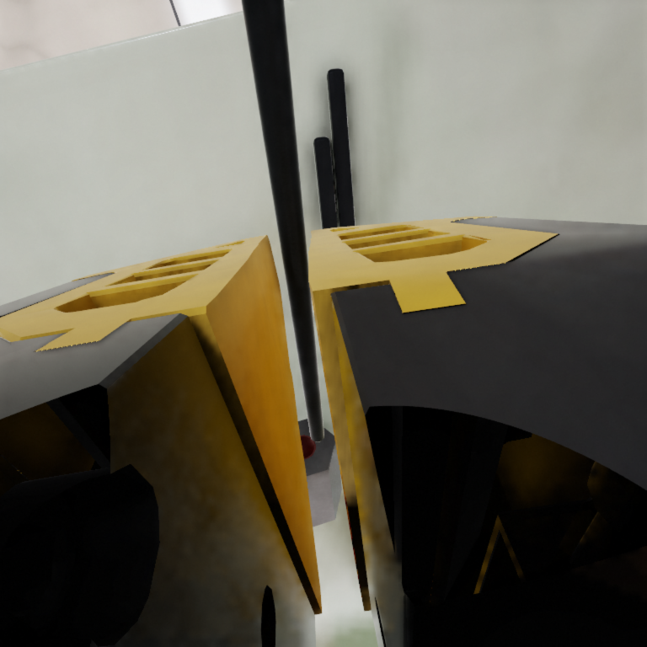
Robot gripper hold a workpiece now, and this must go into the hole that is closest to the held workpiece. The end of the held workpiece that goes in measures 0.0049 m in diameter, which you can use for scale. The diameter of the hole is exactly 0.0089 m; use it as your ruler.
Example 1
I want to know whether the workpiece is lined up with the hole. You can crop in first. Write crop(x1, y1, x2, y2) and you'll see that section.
crop(240, 370, 410, 540)
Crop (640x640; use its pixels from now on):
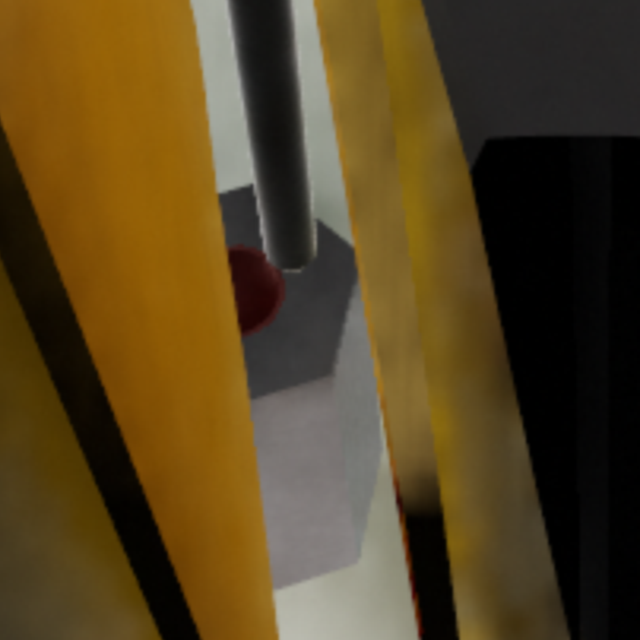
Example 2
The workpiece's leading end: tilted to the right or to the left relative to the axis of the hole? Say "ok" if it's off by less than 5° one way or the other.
ok
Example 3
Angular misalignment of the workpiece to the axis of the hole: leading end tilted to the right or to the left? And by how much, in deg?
left, 1°
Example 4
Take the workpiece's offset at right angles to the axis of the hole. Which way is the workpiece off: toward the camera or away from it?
Toward the camera, 8.0 mm.
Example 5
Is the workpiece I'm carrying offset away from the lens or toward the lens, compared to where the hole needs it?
It's offset toward the lens.
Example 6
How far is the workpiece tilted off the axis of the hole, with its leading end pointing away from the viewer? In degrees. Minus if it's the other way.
-5
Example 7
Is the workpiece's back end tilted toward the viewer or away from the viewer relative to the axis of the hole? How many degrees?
away, 5°
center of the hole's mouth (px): x=233, y=291
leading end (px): x=292, y=257
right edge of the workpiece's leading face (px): x=317, y=252
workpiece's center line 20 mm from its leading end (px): x=272, y=99
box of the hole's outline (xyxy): [187, 250, 279, 334]
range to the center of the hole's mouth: 15.3 cm
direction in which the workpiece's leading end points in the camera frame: [0.07, 0.79, 0.61]
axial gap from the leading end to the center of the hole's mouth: 16.5 mm
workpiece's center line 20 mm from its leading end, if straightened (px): x=269, y=116
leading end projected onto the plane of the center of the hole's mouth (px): x=307, y=354
